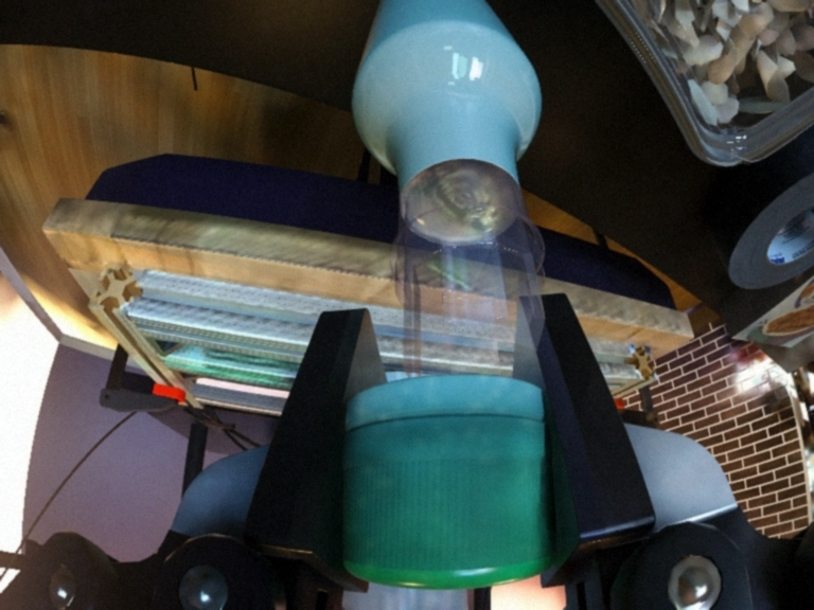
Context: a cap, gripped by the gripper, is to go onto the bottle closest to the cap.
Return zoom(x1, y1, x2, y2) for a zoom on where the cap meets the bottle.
zoom(280, 240, 650, 610)
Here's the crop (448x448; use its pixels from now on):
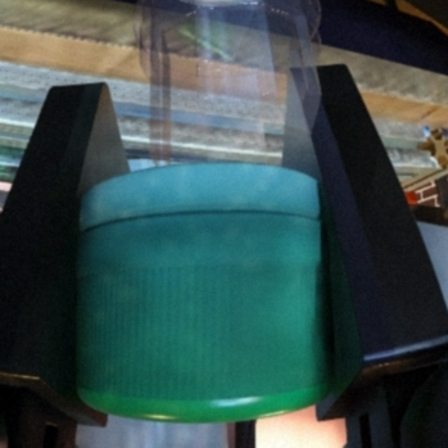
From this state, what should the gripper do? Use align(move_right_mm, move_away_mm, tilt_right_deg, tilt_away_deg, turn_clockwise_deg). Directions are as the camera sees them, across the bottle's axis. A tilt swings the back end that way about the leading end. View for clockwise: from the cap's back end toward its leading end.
align(4.3, 1.7, 0, 3, 0)
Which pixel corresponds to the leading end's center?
(202, 207)
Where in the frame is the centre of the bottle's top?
(239, 161)
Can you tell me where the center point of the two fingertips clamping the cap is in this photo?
(202, 125)
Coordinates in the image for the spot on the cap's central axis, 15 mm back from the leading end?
(205, 350)
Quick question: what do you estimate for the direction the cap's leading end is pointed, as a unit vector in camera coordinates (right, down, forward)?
[0.01, -0.83, 0.55]
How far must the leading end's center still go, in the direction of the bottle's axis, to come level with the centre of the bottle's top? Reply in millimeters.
6 mm
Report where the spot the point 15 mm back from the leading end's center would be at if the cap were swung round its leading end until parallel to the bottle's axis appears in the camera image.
(205, 349)
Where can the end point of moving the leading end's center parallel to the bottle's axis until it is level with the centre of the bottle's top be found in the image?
(201, 158)
